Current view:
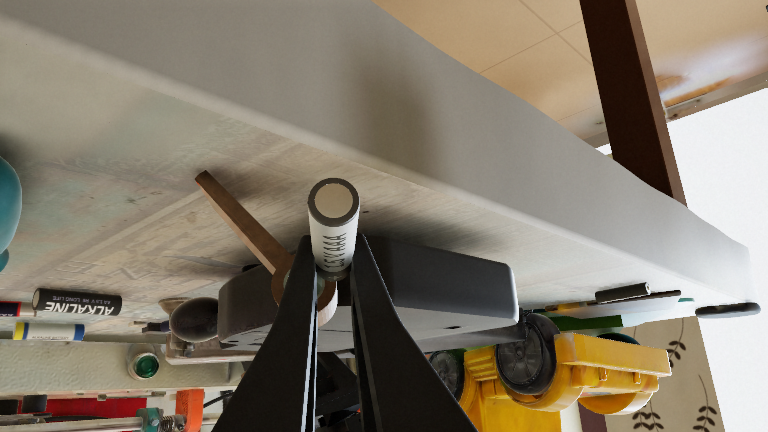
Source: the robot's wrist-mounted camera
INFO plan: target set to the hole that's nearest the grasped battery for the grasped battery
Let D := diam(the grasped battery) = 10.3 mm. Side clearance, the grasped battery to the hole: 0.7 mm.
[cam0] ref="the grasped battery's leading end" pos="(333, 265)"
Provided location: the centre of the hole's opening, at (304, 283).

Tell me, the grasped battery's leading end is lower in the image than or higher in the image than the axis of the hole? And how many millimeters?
Lower, 2.0 mm
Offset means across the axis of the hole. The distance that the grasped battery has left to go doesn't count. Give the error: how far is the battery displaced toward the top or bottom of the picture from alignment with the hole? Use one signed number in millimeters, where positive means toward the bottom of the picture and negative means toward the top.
+2.0 mm
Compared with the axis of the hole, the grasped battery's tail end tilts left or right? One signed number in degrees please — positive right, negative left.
1
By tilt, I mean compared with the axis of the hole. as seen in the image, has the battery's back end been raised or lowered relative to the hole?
it's been raised.
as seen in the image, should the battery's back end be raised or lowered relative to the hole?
it should be lowered.
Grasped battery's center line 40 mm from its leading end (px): (333, 208)
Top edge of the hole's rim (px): (305, 266)
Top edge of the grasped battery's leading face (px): (333, 247)
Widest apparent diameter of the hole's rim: 36 px
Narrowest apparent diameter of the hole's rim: 35 px
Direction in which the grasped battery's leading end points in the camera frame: [-0.09, 0.37, 0.93]
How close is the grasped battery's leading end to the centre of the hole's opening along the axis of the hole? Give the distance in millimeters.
Hard to tell from nearly end-on: about 19 to 39 mm. A look from the side would settle it.
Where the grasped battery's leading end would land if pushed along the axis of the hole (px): (334, 290)
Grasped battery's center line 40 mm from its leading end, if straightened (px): (331, 217)
